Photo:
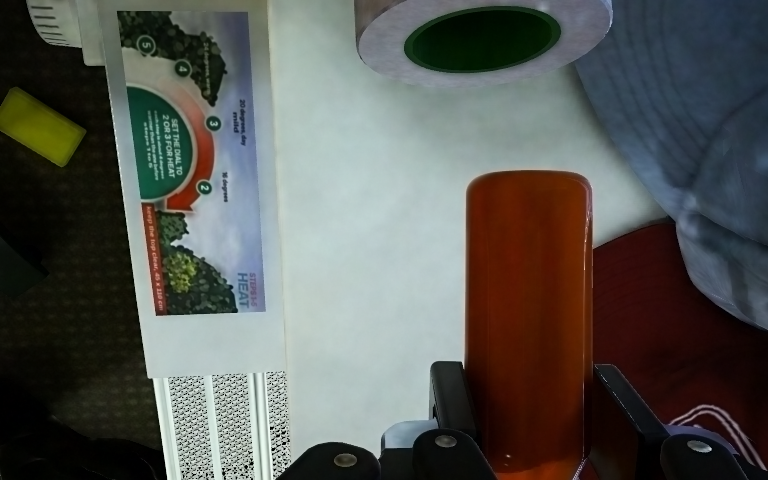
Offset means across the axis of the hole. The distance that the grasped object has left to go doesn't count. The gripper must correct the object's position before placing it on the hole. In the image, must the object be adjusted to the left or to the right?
To the left
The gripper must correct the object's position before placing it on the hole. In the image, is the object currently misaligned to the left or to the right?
To the right
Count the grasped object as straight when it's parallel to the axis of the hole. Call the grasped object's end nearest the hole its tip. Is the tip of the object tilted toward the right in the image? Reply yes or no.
yes
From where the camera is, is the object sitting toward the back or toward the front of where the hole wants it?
front
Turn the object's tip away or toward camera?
away
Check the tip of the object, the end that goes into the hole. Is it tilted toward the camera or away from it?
Toward the camera
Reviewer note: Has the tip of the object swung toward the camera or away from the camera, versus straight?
The tip has swung 7° toward the camera.
